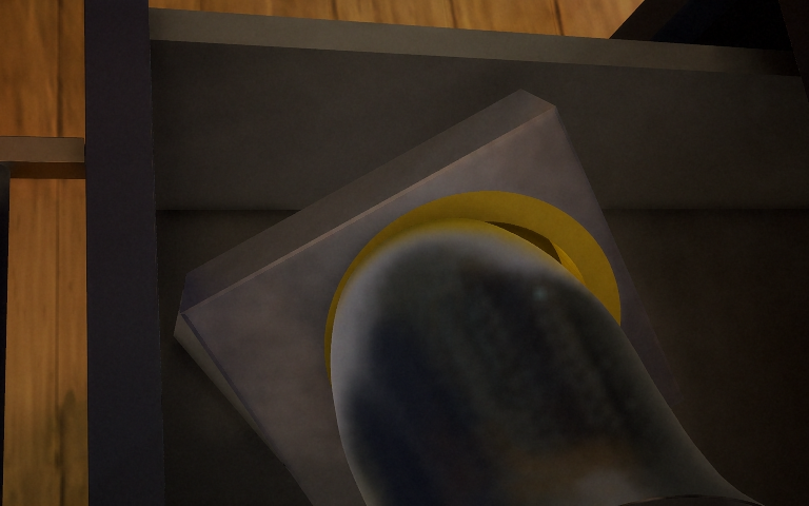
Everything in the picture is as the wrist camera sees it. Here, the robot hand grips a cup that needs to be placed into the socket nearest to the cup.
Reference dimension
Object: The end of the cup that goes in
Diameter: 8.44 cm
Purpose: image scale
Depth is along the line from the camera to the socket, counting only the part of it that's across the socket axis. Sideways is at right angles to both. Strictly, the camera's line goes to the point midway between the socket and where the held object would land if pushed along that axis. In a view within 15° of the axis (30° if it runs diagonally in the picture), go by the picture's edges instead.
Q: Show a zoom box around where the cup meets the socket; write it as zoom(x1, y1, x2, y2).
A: zoom(200, 6, 700, 506)
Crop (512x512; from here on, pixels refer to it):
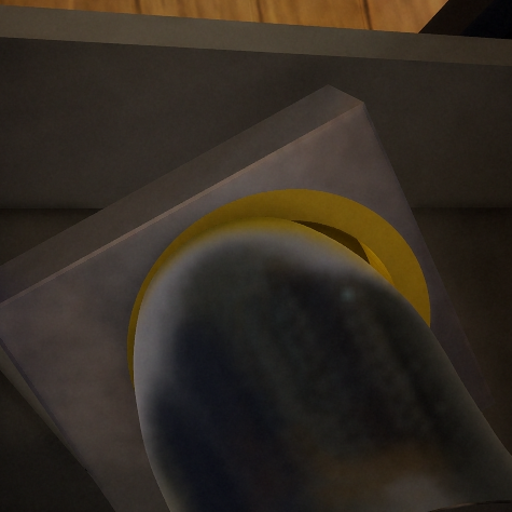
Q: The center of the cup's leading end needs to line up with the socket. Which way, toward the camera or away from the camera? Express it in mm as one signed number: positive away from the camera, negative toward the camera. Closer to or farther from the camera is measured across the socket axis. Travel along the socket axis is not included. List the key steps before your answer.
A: Leading end at [252, 328], socket at [282, 340]
Gap along the axis ≈ 1.9 mm
Pushed straight in, it lands at [251, 326]
Its miss has a component of 28.0 px toward the camera
Scale that way ≈ 2.62 px/mm
Offset = 28.0 / 2.62 = 10.7 mm
So: 10.7
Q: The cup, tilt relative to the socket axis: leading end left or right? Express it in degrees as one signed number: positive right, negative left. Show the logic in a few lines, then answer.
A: Leading end at [252, 328]
50 mm back along its center line: [290, 399]
If it were straight, that would be at [292, 400]
The difference has a component of 1.0 px left
At about 3.55 px/mm, that's 1.0 / 3.55 = 0.3 mm
Its rear end leans asin(0.3 / 50) = 0° that way
So: 0
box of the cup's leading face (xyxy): [136, 216, 364, 432]
